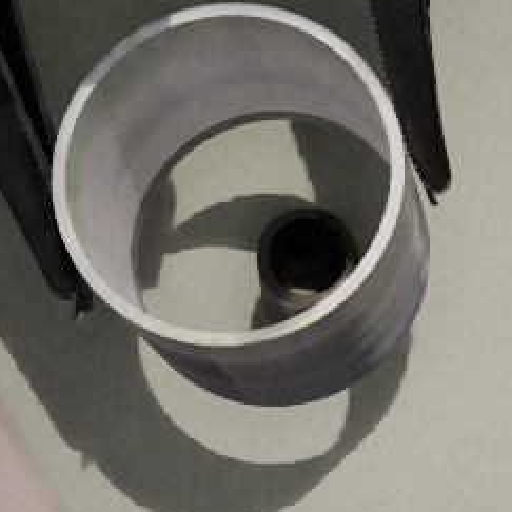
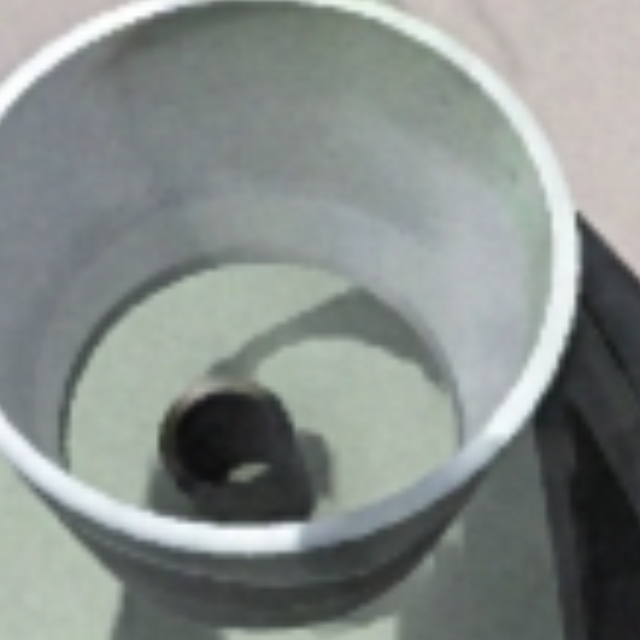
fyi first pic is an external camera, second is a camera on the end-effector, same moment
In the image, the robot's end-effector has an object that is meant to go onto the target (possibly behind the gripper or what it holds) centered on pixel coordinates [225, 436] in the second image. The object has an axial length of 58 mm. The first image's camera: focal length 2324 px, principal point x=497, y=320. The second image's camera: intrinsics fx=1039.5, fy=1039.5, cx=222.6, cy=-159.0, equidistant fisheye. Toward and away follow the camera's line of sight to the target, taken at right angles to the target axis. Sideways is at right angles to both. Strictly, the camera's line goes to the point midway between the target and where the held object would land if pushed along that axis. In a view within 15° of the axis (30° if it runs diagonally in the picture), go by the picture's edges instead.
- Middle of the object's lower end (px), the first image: x=277, y=256
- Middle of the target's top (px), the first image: x=307, y=256
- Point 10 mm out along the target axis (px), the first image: x=307, y=244
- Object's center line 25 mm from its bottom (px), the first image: x=258, y=222
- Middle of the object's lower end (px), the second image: x=261, y=431
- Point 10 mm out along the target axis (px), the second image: x=212, y=412
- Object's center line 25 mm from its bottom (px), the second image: x=257, y=366
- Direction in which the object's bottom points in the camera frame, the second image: [0.05, 0.76, 0.65]
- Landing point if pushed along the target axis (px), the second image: x=264, y=439
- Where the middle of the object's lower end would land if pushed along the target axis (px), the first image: x=278, y=260
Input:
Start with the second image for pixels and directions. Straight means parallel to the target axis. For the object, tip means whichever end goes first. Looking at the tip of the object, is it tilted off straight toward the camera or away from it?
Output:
Away
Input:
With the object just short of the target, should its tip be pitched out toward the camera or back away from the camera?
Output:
Out toward the camera
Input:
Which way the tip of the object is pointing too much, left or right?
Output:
It points too much to the left.
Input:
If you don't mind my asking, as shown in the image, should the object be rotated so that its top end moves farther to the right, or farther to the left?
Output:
Its top end should move 4.9° farther to the left.
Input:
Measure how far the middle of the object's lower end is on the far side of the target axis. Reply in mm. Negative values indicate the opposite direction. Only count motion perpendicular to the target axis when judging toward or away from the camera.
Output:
-2.6
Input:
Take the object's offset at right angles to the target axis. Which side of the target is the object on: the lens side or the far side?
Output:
the lens side
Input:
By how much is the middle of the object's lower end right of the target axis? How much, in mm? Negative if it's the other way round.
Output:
4.6
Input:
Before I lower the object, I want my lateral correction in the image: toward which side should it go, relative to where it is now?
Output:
The left.
